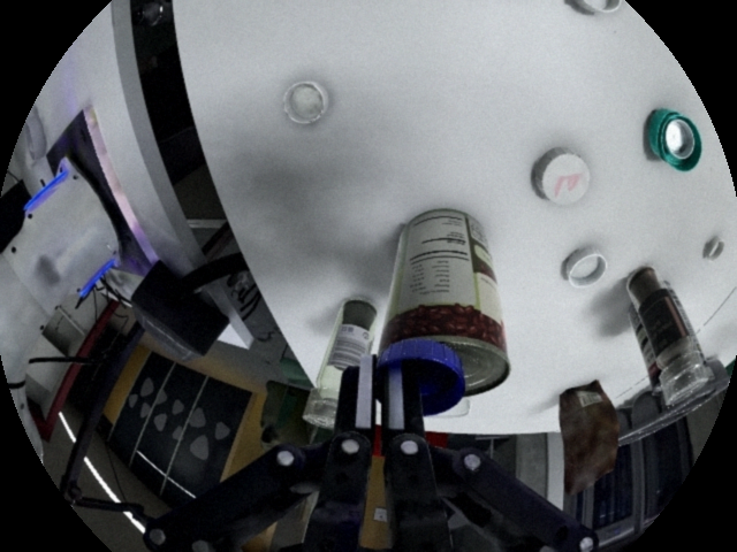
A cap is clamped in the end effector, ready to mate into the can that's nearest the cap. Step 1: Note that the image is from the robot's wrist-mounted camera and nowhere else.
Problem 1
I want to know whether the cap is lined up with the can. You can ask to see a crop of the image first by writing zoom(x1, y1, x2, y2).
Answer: zoom(280, 140, 620, 480)
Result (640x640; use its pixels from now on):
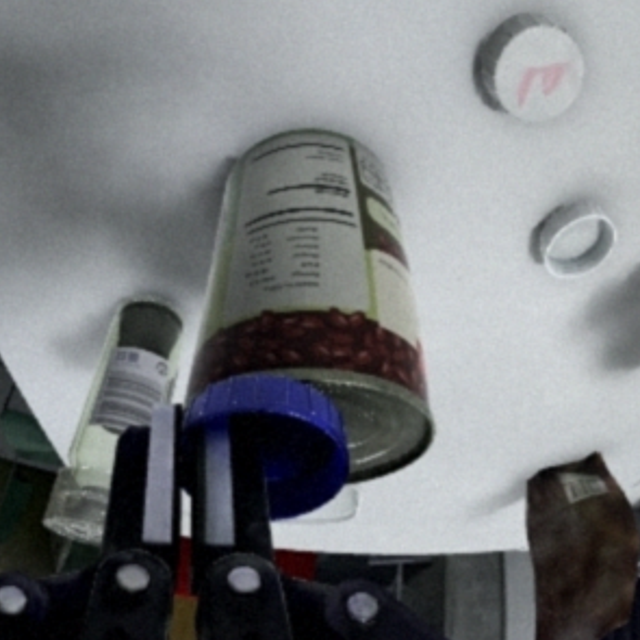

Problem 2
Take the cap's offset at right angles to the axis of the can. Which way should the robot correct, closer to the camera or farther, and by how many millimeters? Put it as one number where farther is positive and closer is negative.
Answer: +24.9 mm

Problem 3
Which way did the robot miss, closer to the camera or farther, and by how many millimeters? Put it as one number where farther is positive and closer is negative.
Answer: -24.9 mm

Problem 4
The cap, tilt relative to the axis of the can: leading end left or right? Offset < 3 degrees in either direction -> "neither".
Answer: neither

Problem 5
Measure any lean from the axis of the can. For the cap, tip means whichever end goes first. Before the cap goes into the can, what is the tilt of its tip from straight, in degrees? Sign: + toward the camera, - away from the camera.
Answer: -19°

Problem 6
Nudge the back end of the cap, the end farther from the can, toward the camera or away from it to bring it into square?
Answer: Away from it
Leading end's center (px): (262, 434)
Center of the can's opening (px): (304, 446)
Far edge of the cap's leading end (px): (261, 484)
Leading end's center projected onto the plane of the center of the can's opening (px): (266, 403)
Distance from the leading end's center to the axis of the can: 27.2 mm
